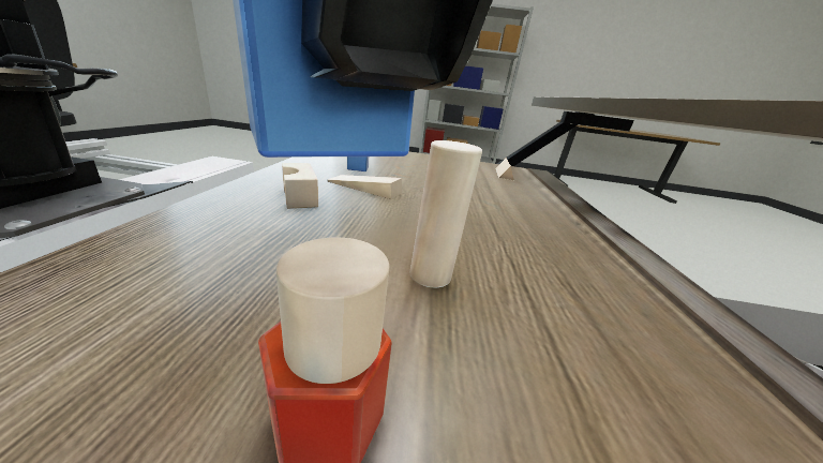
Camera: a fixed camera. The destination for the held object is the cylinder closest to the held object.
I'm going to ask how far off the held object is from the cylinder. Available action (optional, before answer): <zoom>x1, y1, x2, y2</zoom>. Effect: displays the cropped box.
<zoom>90, 10, 480, 400</zoom>
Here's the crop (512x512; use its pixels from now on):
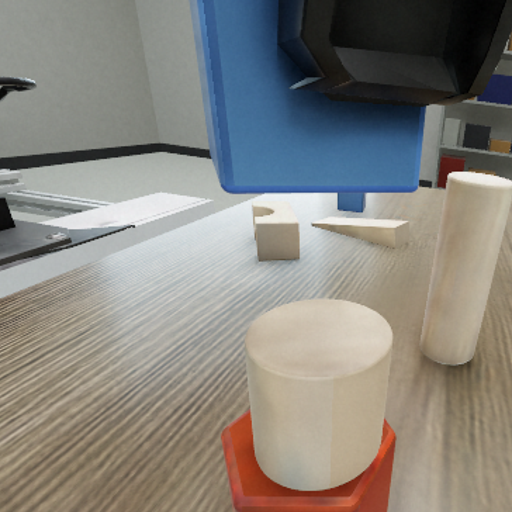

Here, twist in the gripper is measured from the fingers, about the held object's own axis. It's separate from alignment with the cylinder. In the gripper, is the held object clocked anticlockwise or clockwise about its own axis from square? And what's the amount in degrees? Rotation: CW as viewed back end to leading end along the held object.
0.6 deg clockwise

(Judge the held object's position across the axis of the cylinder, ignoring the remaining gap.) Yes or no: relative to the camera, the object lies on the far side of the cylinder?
Yes

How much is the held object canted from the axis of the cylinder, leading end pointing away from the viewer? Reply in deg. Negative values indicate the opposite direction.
-0.2

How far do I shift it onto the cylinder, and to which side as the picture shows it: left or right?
2 mm to the right

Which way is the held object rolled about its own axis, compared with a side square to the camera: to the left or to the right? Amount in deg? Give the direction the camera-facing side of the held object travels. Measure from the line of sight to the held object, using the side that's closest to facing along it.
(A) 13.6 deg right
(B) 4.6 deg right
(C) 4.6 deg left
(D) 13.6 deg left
A
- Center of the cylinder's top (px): (322, 330)
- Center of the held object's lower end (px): (307, 174)
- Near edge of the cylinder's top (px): (323, 377)
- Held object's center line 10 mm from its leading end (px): (305, 109)
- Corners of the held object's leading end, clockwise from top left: (209, 157), (355, 162), (420, 194), (222, 196)
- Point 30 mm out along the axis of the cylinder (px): (322, 179)
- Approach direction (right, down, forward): [-0.12, 0.89, 0.44]
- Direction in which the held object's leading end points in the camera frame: [-0.10, 0.89, 0.44]
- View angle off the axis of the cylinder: 57.3 deg
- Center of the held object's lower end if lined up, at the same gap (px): (322, 178)
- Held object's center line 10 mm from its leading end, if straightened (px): (306, 109)
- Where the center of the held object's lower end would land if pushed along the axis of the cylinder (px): (310, 325)
